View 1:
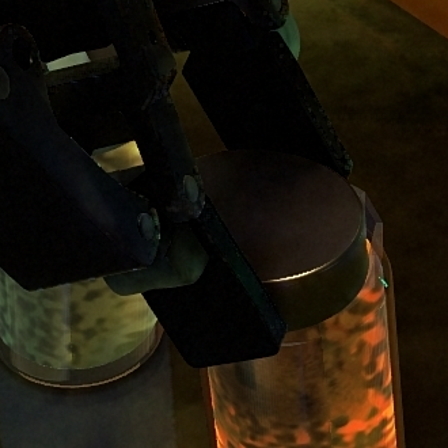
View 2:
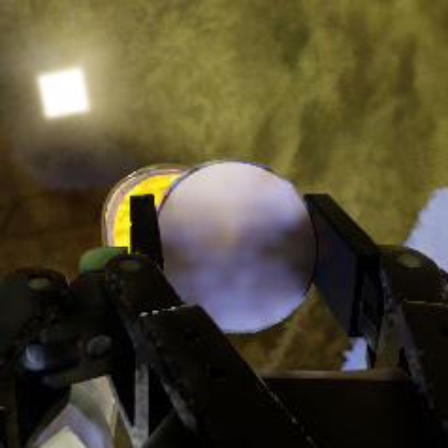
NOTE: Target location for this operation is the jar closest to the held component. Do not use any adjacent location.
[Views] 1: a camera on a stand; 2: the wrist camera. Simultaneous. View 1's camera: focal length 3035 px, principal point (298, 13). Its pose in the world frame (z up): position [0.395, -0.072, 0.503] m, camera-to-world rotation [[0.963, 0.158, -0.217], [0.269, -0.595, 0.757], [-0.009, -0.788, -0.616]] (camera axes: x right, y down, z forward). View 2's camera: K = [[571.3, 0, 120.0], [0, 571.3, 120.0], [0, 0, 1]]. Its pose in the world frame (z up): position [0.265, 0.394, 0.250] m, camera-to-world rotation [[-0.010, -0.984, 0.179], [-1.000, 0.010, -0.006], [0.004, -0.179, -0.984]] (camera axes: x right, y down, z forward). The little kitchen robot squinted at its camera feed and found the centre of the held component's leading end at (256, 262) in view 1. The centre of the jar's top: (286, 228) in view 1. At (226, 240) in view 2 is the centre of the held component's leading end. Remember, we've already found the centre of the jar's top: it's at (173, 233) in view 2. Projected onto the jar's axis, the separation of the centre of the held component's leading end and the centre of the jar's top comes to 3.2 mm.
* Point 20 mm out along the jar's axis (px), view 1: (285, 155)
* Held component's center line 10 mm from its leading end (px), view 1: (256, 224)
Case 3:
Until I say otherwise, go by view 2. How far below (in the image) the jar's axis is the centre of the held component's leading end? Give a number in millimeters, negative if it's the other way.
2
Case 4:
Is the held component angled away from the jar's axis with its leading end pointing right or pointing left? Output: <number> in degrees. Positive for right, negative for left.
3.1
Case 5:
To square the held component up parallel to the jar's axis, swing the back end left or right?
Right
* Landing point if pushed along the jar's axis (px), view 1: (256, 274)
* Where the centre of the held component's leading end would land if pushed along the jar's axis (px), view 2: (224, 240)
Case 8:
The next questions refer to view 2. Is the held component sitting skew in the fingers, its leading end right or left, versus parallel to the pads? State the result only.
Right
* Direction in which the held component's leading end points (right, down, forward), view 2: [0.05, 0.18, 0.98]
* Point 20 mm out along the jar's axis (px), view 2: (180, 234)
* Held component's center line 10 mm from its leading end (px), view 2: (231, 241)
